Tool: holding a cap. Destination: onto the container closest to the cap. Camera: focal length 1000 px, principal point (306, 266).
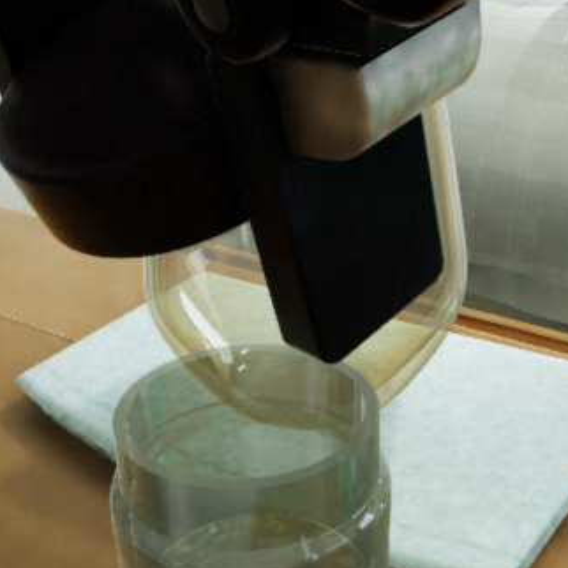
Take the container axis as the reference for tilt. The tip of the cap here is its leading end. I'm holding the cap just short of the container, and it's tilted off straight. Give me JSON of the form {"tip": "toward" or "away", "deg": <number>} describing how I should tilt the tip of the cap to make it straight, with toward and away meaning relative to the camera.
{"tip": "toward", "deg": 17.1}
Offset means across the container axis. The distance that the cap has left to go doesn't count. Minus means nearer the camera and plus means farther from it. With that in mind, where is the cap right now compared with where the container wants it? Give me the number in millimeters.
-3.1 mm
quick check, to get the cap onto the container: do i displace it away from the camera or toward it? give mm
away from the camera, 3.1 mm
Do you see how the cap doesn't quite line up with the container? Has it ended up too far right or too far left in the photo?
It's ended up too far left.
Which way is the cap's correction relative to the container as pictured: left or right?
Right
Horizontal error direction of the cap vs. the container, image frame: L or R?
L
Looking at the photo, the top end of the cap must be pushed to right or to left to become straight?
right
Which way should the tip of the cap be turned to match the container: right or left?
Left
